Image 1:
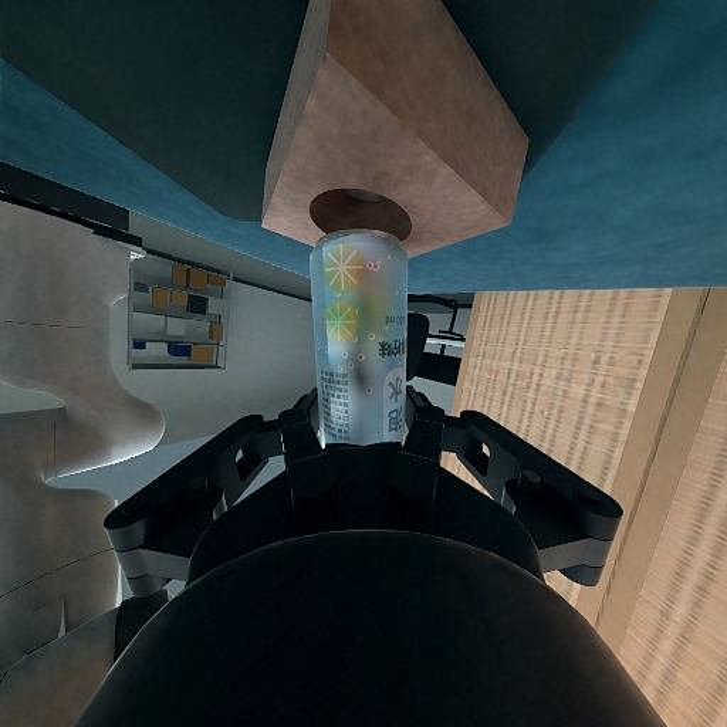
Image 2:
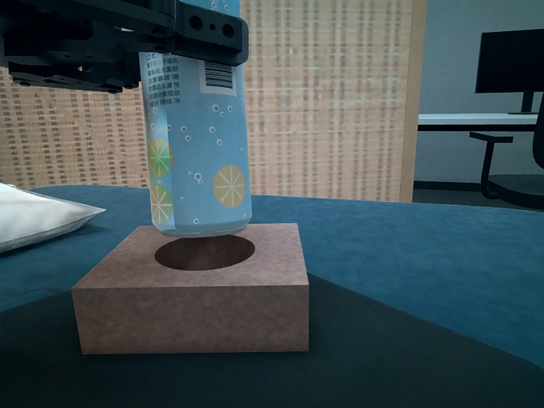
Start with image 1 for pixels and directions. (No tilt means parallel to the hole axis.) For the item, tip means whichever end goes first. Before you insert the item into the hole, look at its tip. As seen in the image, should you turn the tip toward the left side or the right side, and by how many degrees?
The right side, 10 degrees
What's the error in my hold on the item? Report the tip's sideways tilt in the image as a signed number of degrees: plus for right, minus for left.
-10°
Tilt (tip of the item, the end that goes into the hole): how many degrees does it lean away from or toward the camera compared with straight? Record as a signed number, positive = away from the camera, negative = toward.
-4°
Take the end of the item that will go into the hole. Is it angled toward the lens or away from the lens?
Toward the lens
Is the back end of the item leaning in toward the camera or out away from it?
away
